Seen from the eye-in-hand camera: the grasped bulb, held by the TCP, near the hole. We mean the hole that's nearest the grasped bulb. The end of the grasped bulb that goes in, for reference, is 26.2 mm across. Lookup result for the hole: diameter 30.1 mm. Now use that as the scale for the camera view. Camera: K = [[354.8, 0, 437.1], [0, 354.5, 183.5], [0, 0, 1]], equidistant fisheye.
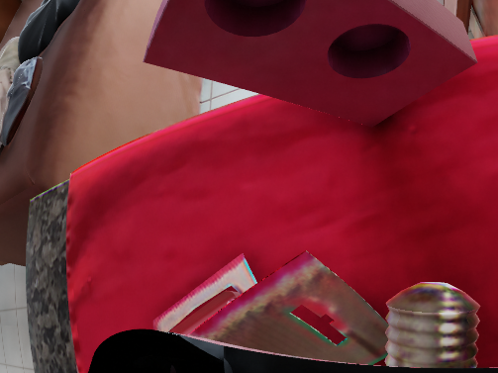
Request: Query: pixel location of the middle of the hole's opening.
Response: [369, 53]
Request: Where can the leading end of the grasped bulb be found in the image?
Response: [433, 283]
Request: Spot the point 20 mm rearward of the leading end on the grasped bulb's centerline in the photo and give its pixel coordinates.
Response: [431, 351]
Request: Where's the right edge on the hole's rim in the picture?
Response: [410, 45]
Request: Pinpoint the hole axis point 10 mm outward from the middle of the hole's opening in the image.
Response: [373, 75]
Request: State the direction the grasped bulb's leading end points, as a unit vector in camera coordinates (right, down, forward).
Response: [0.03, -0.98, 0.18]
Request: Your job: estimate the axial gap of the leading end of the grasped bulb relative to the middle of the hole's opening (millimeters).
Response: 80.8 mm
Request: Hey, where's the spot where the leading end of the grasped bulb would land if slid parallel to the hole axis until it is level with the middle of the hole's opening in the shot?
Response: [382, 50]
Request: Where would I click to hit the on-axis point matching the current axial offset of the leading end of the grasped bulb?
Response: [416, 287]
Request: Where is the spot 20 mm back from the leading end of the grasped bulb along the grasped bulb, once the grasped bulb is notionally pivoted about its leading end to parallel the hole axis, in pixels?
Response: [450, 351]
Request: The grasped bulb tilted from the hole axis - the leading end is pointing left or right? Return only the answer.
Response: right
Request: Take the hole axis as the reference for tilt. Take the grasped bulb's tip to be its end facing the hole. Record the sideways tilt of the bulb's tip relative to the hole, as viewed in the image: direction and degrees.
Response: Right, 15°
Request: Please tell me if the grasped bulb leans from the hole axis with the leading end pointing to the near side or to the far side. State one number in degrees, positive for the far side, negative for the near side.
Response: -7
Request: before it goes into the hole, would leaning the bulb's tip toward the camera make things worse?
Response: yes
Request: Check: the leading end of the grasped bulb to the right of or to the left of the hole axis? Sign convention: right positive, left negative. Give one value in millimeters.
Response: +4.9
